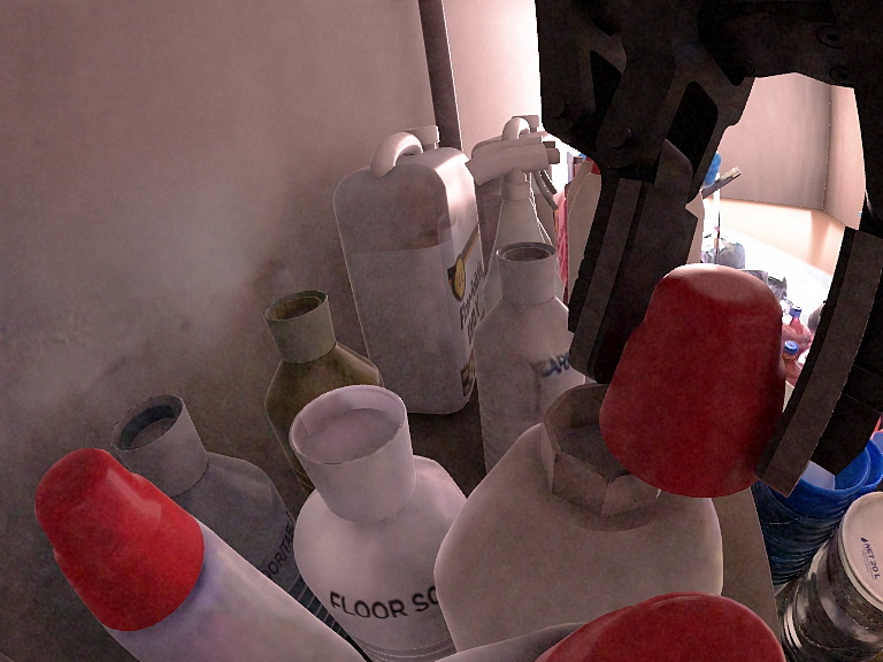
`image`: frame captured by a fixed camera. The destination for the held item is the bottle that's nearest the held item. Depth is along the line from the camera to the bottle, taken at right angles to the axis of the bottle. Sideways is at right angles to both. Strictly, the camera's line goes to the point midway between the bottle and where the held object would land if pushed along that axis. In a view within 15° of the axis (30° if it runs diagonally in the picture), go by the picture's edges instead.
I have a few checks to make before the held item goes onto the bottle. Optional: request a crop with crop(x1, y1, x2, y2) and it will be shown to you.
crop(443, 200, 883, 640)
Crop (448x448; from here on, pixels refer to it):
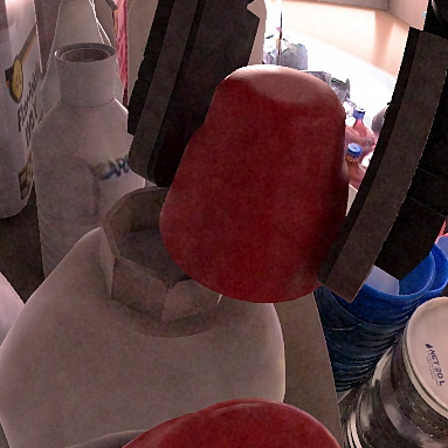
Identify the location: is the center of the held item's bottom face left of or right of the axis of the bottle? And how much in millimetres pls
15 mm right
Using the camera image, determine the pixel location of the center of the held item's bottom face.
(251, 230)
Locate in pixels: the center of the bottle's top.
(174, 226)
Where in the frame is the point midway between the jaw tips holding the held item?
(264, 192)
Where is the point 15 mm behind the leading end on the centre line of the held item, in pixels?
(269, 161)
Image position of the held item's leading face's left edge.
(161, 211)
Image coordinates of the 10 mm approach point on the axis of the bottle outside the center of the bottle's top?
(180, 184)
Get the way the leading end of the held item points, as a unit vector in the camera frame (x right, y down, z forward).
[0.13, 0.86, 0.49]
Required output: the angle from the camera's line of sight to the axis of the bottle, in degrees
48.6
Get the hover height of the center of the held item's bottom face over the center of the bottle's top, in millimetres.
3
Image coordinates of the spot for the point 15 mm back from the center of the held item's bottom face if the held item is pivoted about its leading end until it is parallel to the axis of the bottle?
(269, 160)
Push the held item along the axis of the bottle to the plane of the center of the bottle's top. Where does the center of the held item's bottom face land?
(247, 241)
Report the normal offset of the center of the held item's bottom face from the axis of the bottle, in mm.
15
